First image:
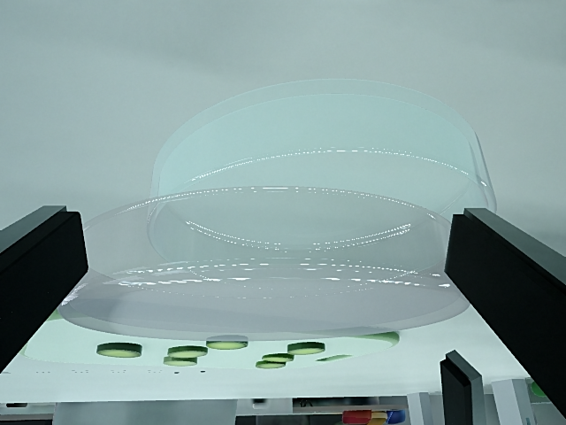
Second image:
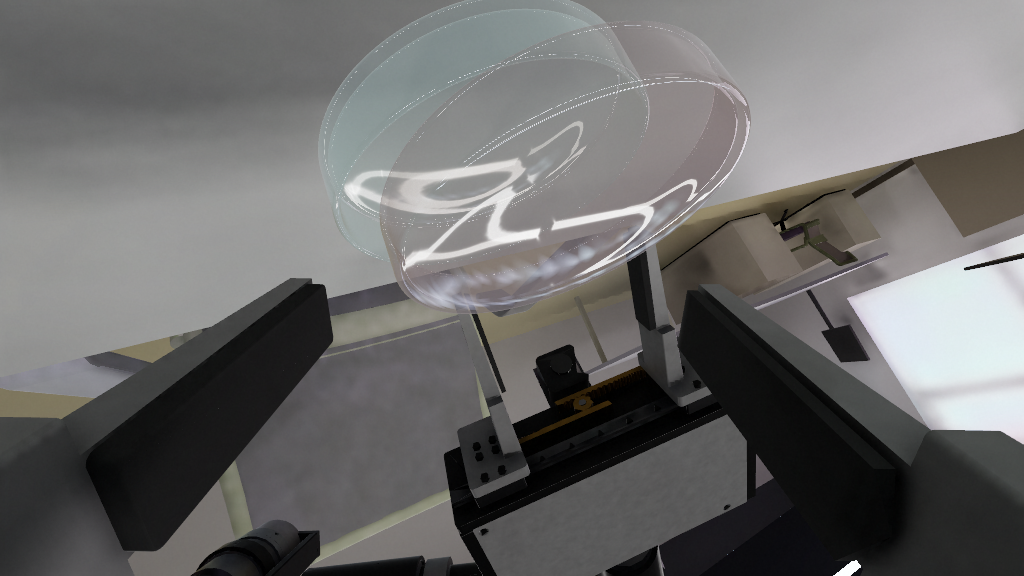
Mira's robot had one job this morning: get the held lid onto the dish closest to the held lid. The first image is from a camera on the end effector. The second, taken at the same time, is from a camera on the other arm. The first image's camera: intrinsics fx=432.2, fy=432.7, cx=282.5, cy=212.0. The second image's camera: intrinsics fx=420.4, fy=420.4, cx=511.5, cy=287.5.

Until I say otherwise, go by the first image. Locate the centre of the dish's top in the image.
x=318, y=244
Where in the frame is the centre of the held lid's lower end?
x=267, y=263
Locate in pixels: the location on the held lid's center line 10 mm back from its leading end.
x=268, y=297
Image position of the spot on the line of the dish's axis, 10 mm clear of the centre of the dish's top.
x=320, y=276
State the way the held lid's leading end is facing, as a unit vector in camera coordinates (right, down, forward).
[-0.03, -0.93, 0.37]
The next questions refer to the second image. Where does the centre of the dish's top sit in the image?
x=500, y=190
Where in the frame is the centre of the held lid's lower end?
x=552, y=188
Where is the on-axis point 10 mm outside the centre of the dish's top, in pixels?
x=512, y=217
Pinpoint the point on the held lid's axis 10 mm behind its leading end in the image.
x=565, y=214
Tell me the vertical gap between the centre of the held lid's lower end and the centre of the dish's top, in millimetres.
5.4 mm
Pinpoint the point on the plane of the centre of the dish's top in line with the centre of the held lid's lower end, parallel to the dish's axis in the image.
x=545, y=174
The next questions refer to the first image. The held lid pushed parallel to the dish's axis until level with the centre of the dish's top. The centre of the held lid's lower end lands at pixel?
x=267, y=245
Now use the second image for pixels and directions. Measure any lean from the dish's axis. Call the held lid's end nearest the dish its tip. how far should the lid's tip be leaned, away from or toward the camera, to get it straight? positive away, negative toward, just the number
-4°
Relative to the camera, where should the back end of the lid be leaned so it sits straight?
Away from the camera
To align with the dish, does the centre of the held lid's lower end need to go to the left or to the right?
Left
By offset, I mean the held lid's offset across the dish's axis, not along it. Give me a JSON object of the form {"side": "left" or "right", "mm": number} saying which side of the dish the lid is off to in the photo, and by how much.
{"side": "right", "mm": 14.8}
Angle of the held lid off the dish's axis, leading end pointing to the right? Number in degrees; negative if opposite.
-1
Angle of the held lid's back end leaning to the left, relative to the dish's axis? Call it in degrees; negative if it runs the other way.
-1
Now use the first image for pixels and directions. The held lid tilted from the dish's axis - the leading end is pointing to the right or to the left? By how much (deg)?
Right, 1°
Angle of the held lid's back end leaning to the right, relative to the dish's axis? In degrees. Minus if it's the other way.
-1
